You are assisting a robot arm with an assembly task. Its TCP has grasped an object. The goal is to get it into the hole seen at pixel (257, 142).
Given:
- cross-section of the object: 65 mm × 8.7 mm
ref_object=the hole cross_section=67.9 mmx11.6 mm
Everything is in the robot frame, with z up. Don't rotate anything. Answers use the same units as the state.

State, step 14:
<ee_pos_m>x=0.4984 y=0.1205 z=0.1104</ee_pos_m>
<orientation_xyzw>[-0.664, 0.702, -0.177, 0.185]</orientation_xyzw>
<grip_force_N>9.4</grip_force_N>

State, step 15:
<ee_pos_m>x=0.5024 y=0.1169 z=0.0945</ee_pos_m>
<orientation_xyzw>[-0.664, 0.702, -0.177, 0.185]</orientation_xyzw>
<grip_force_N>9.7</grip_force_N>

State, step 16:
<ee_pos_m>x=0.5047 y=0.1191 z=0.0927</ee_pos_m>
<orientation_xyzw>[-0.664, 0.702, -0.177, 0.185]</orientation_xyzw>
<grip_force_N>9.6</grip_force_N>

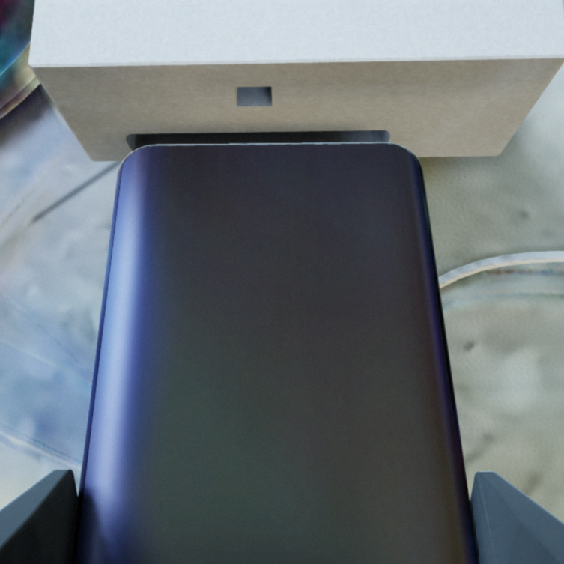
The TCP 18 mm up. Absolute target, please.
x=0.5047 y=0.1191 z=0.1107

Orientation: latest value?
[-0.664, 0.702, -0.177, 0.185]
